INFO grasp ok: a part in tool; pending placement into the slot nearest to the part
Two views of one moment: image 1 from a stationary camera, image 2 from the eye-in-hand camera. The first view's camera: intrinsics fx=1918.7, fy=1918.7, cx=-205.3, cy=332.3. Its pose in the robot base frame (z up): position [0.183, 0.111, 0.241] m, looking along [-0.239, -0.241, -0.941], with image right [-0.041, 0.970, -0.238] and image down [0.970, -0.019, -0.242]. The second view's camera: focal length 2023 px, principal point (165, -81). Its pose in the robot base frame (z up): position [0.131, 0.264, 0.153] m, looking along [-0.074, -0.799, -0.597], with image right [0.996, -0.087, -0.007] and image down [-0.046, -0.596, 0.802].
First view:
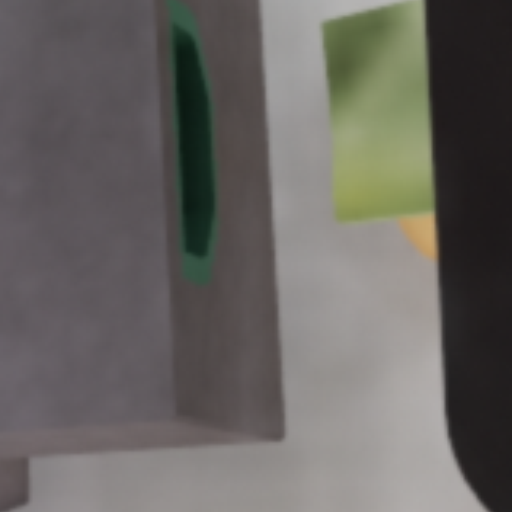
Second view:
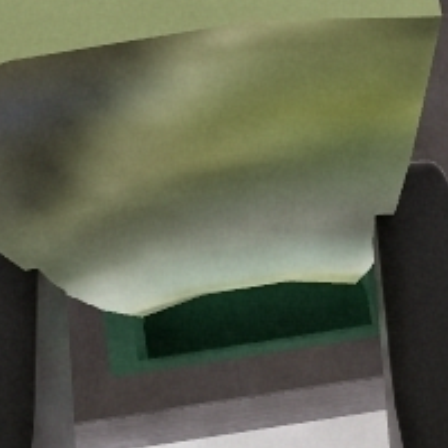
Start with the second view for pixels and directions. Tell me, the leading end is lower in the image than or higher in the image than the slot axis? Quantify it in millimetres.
0.0 mm
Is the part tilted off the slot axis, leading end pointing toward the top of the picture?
Yes
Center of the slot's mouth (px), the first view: (195, 145)
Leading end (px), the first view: (331, 126)
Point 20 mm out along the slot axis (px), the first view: (422, 111)
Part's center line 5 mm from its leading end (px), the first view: (388, 117)
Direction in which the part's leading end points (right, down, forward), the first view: [-0.83, 0.10, 0.55]
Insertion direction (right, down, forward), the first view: [-0.85, 0.09, 0.52]
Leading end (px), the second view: (243, 269)
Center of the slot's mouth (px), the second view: (249, 292)
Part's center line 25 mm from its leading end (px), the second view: (226, 225)
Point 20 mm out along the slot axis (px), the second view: (237, 254)
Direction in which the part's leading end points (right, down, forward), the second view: [0.08, 0.29, 0.95]
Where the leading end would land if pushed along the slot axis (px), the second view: (250, 291)
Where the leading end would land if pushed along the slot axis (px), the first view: (195, 146)
